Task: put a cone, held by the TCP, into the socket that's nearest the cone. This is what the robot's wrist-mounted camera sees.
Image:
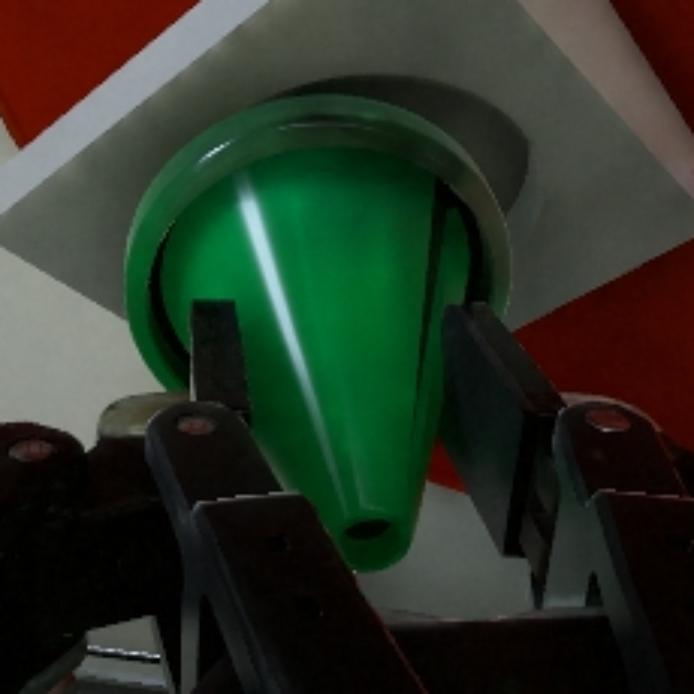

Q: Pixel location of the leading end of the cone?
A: [313, 268]
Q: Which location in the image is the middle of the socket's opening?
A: [353, 222]
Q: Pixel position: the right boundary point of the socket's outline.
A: [543, 195]
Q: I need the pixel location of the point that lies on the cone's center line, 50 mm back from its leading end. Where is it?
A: [350, 448]
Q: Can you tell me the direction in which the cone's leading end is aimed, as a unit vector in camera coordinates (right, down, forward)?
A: [-0.04, -0.54, 0.84]
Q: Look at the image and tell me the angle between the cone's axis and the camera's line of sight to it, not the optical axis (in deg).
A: 33.0°
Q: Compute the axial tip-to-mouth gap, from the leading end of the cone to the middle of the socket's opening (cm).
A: 0.96 cm
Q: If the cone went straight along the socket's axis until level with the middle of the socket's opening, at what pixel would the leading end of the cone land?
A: [308, 230]
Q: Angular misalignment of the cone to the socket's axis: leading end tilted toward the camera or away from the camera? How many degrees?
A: Away, 15.8°
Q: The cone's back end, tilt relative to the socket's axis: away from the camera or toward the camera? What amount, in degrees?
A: Toward, 15.8°
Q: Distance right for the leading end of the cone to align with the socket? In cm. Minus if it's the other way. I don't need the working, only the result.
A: 0.86
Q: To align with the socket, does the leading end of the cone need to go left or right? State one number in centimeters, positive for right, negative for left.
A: 0.86
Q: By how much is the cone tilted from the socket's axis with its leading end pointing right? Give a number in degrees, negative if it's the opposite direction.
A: -3.0
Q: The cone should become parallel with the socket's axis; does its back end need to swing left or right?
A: Left
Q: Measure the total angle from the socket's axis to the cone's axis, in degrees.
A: 16.1°
